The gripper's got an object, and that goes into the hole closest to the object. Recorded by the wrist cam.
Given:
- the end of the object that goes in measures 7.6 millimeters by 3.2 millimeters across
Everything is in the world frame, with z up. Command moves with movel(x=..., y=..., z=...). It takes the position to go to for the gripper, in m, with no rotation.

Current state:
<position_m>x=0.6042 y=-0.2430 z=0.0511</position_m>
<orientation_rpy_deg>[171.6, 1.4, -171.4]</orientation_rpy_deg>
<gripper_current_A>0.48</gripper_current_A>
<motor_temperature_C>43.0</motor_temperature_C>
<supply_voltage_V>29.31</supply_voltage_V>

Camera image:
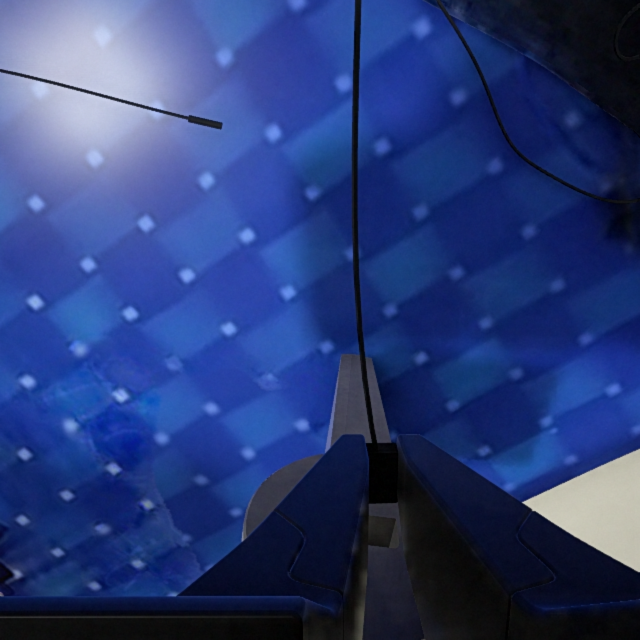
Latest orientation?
[171.6, 1.4, -171.4]
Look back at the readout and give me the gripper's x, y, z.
x=0.6042 y=-0.2430 z=0.0511
